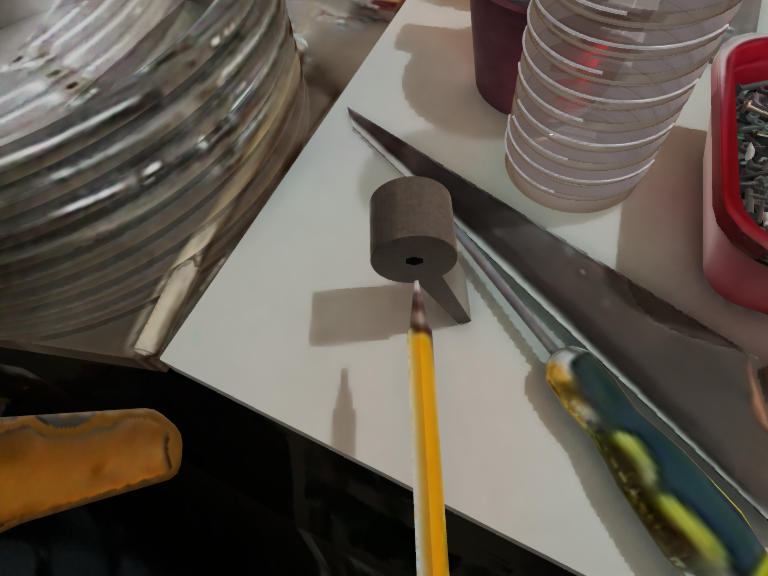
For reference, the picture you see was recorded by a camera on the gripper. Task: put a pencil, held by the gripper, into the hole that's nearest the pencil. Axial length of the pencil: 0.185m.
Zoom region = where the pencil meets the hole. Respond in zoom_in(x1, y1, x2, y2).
zoom_in(330, 210, 490, 370)
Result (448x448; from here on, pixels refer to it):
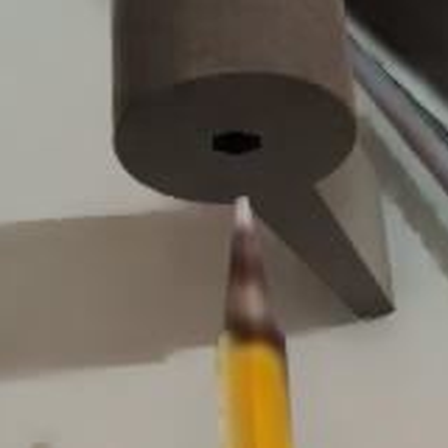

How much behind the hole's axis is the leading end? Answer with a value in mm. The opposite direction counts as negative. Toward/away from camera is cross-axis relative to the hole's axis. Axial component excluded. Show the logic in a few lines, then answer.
Leading end at (242, 199), hole at (235, 143)
Gap along the axis ≈ 14.0 mm
Pushed straight in, it lands at (236, 122)
Its miss has a component of 20.7 px toward the viewer
Scale that way ≈ 3.47 px/mm
Offset = 20.7 / 3.47 = 6.0 mm
So: -6.0

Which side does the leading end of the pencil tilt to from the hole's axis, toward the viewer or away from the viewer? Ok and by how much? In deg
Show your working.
If it were straight, the pencil would be seen about 60° from end-on
It's seen about 60° from end-on
Its tail end leans 60 - 60 = 0°
So: 0°
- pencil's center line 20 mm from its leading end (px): (248, 318)
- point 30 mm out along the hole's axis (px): (247, 311)
